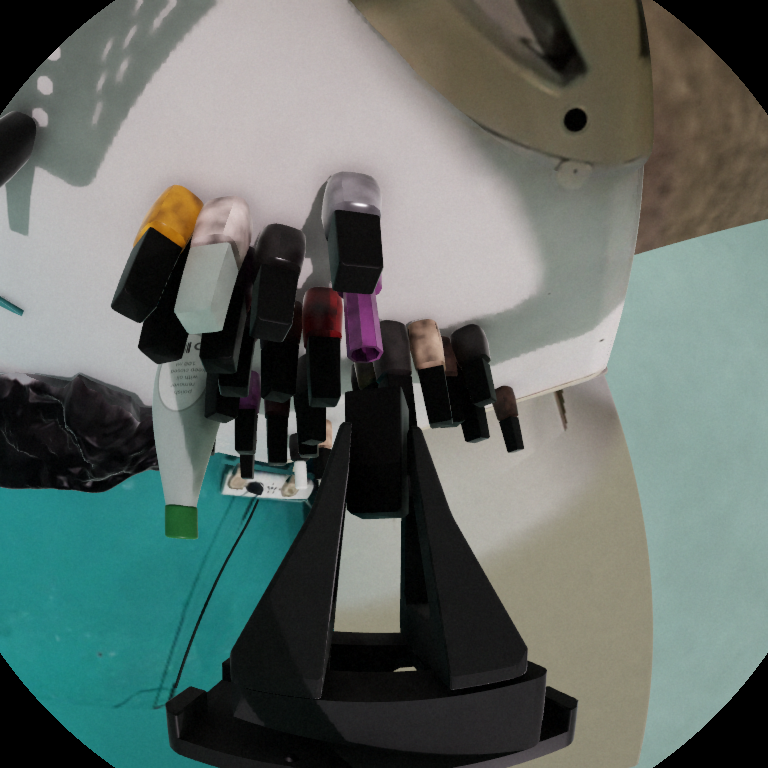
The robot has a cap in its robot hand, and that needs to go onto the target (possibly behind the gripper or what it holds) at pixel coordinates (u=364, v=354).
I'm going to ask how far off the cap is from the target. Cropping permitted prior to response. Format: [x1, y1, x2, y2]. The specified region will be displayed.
[230, 230, 560, 560]
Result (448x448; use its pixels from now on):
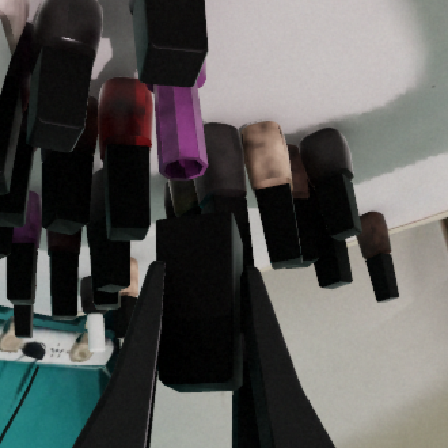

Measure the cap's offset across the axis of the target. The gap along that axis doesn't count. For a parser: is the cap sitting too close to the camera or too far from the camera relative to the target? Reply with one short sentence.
It is too close to the camera.

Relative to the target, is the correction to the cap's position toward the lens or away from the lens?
Away from the lens

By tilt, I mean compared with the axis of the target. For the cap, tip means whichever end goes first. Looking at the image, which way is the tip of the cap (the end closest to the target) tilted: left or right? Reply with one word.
right

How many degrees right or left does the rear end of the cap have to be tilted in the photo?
6° right.

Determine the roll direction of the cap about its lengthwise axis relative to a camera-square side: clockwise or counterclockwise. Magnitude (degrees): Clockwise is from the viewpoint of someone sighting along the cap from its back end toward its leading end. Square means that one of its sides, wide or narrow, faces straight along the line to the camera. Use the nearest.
13° counterclockwise

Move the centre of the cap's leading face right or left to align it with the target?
Left

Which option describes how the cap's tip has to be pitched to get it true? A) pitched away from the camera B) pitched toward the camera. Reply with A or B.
B

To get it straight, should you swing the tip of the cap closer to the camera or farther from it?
closer
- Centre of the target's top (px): (183, 169)
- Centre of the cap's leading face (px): (201, 233)
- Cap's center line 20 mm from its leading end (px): (201, 306)
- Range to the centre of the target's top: 13.4 cm
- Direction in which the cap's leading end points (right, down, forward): [-0.01, -0.85, 0.52]
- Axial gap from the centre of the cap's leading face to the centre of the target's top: 25.1 mm
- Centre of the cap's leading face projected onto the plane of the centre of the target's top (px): (191, 152)
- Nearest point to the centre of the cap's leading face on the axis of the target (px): (191, 246)
